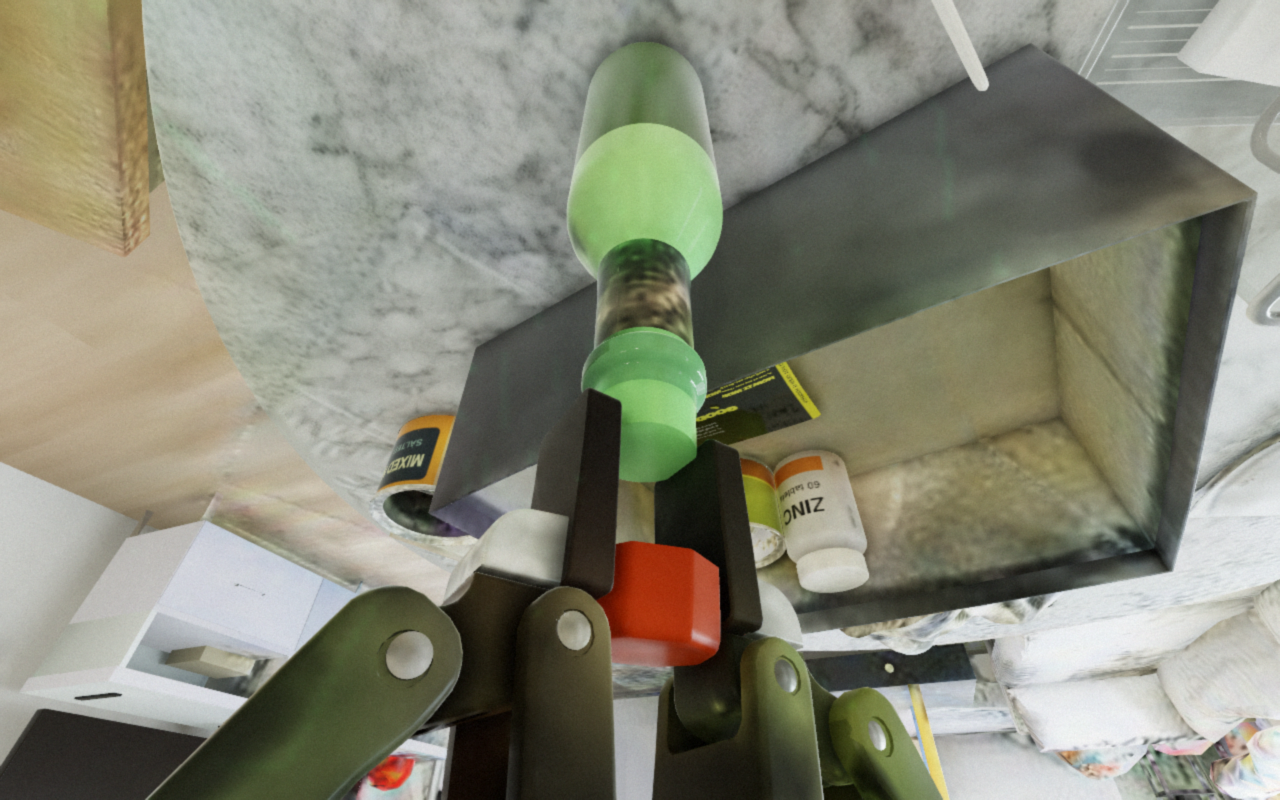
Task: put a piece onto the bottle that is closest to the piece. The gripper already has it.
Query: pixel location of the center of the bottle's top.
(644,454)
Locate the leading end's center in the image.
(647,568)
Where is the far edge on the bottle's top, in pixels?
(644,483)
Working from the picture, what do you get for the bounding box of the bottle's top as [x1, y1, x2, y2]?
[591, 421, 696, 483]
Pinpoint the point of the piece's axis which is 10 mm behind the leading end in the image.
(643,630)
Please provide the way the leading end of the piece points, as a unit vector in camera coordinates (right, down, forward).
[0.06, -0.81, 0.59]
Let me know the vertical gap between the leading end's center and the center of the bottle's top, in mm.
25.5 mm
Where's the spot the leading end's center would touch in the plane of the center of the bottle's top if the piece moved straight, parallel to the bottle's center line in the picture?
(646,446)
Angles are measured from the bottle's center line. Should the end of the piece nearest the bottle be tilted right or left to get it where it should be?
left
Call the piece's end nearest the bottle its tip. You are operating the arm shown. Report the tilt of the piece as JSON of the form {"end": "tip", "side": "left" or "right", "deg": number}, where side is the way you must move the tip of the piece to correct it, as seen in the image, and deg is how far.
{"end": "tip", "side": "left", "deg": 3}
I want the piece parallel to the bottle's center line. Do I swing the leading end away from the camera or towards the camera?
away
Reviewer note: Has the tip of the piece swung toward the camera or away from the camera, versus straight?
The tip has swung 5° toward the camera.
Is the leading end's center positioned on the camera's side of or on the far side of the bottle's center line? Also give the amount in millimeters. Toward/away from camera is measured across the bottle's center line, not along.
camera's side, 2.8 mm
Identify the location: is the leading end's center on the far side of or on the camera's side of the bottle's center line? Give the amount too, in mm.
camera's side, 2.8 mm
